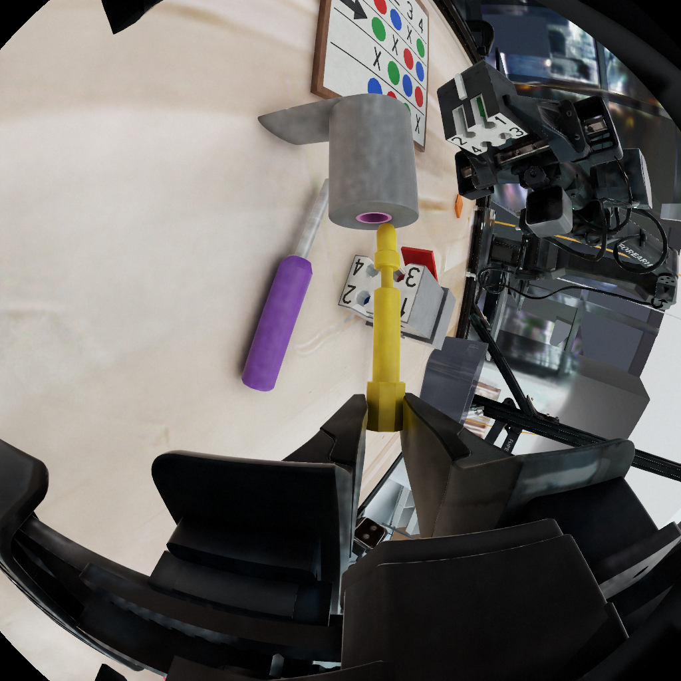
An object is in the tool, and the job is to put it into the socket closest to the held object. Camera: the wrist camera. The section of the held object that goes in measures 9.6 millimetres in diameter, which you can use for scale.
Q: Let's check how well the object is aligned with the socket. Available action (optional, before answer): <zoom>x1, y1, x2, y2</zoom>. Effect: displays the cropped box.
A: <zoom>340, 180, 470, 310</zoom>
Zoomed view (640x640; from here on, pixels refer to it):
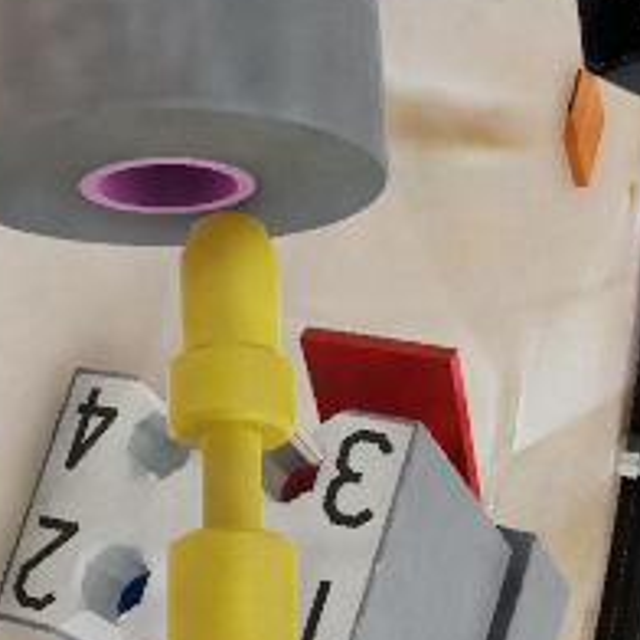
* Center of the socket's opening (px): [167, 186]
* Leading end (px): [228, 224]
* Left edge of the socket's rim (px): [96, 188]
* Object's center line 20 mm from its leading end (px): [231, 469]
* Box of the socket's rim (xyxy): [96, 163, 238, 207]
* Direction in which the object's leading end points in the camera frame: [0.03, -1.00, 0.08]
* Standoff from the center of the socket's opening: 2.1 mm
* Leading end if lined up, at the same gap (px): [168, 213]
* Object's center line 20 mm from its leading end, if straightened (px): [233, 478]
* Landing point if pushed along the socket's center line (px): [227, 199]

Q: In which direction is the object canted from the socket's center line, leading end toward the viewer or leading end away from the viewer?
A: Away

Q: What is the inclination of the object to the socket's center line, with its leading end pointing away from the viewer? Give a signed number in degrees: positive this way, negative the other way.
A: 9.3

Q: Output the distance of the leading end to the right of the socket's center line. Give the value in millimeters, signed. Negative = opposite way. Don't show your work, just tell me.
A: 4.6

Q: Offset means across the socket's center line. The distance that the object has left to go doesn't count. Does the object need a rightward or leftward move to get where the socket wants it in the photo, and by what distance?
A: Leftward, 4.6 mm

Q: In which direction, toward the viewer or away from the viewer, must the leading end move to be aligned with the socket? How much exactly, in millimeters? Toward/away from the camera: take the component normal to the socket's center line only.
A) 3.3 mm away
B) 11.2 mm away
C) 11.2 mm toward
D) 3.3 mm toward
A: D

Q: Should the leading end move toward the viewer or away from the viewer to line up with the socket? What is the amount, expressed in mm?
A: Toward, 3.3 mm
